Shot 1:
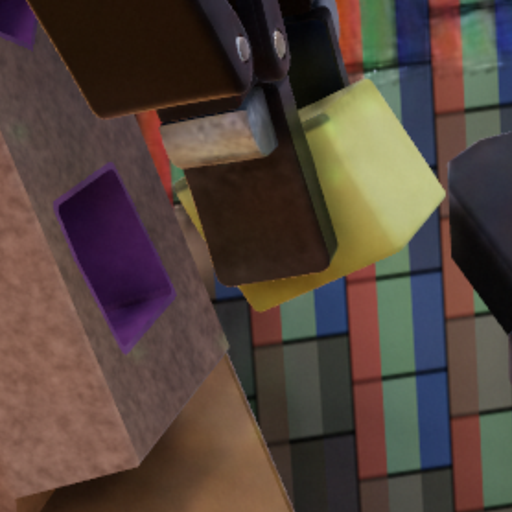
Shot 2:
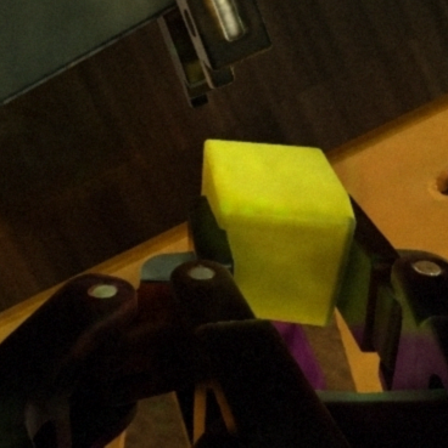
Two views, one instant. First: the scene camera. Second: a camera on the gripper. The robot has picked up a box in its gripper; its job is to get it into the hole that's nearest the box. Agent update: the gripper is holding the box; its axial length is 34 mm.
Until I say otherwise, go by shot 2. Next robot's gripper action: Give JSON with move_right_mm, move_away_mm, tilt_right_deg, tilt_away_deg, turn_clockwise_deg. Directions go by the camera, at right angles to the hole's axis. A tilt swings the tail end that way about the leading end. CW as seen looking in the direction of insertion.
{"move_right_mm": 0.0, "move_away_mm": -1.8, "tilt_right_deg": -3, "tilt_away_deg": 8, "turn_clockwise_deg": 0}
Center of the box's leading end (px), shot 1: (235, 225)
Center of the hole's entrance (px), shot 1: (116, 251)
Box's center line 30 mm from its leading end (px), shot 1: (368, 164)
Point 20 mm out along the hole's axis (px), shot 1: (207, 224)
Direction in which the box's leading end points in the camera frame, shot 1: [-0.79, 0.39, 0.48]
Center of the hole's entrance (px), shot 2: (253, 357)
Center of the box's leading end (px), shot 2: (259, 280)
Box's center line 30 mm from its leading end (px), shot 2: (272, 190)
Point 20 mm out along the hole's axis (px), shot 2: (257, 300)
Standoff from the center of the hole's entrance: 25.3 mm
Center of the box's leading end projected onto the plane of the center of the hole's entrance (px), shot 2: (253, 352)
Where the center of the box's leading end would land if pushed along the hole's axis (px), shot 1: (119, 260)
